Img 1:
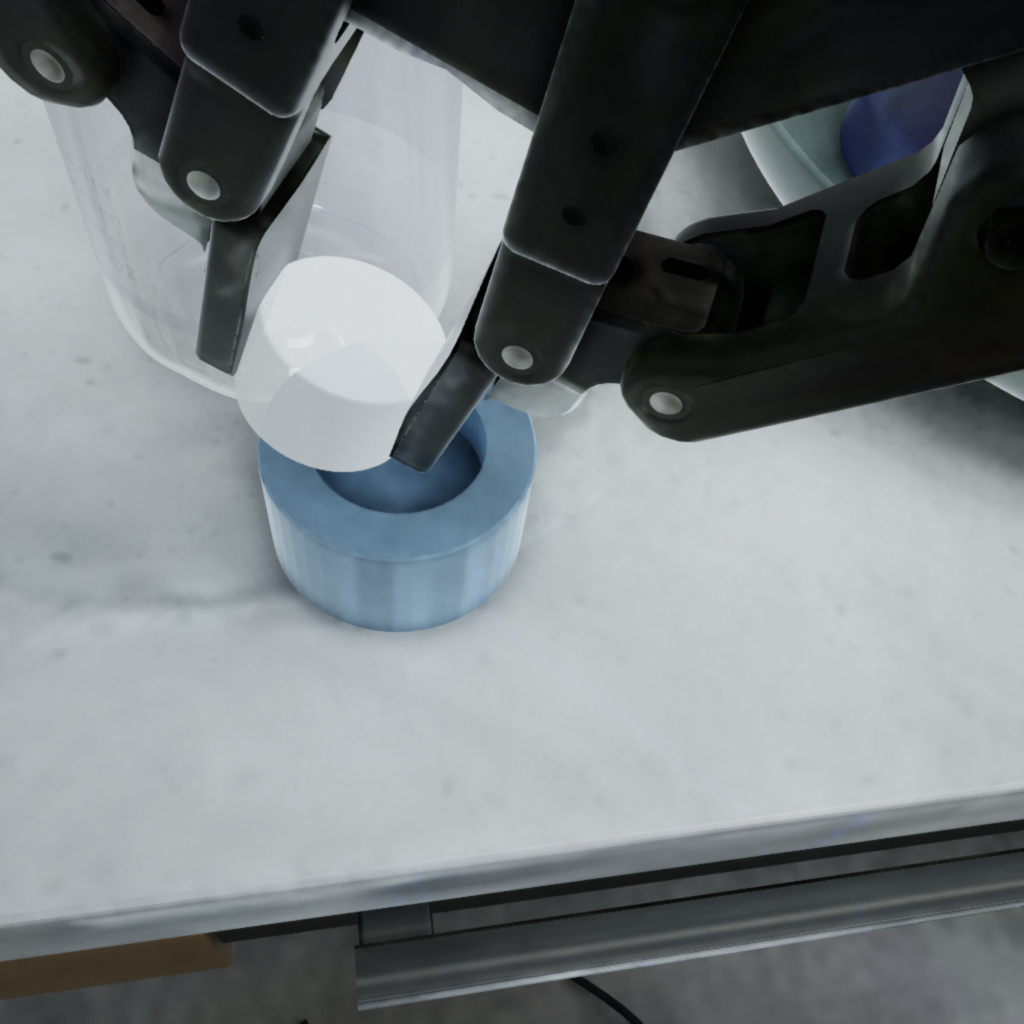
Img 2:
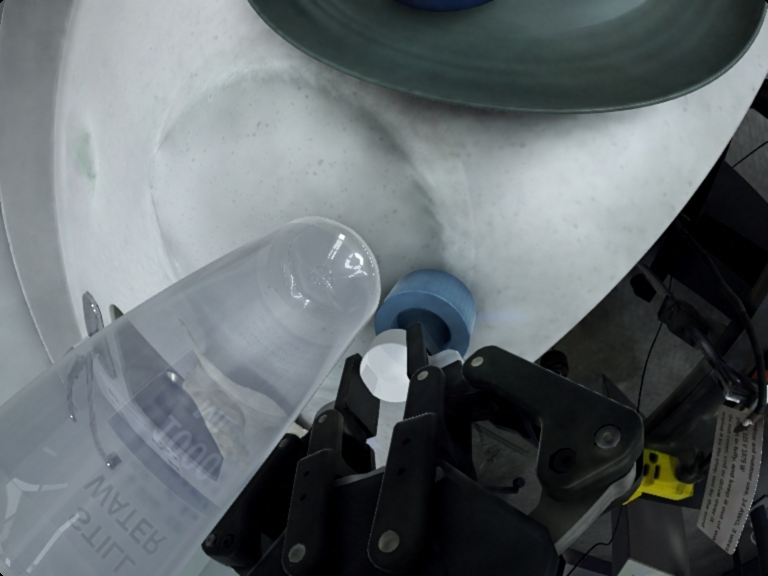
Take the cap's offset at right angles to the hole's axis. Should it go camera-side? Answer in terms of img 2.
Yes.

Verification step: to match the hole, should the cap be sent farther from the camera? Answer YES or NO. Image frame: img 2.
NO

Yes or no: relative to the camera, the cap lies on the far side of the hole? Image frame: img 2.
Yes

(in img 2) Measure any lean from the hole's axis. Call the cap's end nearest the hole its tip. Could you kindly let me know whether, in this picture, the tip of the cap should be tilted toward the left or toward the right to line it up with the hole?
The tip should be tilted toward the right.

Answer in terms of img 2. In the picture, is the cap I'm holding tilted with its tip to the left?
Yes

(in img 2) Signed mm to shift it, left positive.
-4.9 mm

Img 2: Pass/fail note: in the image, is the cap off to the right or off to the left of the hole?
Off to the left

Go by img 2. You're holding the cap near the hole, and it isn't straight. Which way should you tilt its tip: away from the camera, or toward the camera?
toward
